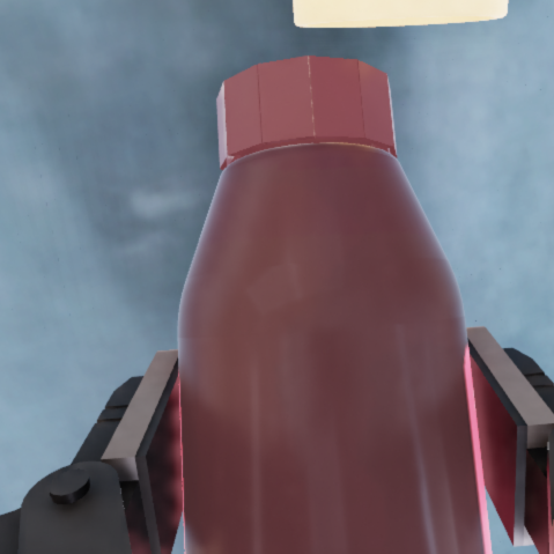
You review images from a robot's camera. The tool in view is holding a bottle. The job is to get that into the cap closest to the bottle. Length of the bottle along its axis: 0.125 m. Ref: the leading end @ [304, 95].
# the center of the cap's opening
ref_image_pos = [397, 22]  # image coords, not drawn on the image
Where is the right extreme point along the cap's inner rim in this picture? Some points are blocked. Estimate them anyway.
[492, 18]

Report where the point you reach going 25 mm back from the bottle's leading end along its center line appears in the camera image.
[312, 209]

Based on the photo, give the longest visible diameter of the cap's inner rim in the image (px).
189

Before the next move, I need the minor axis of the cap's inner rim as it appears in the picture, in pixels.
8

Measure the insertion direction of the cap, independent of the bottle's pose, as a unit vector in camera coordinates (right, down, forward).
[-0.04, -0.95, -0.30]

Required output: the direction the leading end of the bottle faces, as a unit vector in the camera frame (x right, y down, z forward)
[-0.07, -0.98, 0.16]

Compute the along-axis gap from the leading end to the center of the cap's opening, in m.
0.0140

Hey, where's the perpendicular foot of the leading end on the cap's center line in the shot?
[397, 91]

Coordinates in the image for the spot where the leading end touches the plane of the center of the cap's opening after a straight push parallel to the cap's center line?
[301, 26]

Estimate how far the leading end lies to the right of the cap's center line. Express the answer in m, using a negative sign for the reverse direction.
-0.0199

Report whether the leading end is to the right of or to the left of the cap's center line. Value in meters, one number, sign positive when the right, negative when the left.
-0.0199

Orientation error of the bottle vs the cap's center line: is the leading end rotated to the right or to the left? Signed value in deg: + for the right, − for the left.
-4

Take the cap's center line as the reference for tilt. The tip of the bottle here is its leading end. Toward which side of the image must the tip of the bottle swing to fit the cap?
Right

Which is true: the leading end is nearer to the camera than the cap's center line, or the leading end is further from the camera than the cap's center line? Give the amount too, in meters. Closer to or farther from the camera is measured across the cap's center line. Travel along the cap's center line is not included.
Unclear from this view: somewhere between 0.0090 m nearer and 0.0020 m further. I'd look again from closer, or from another side.

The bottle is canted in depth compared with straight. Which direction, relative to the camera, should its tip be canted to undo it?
Toward the camera

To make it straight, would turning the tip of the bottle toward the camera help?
Yes
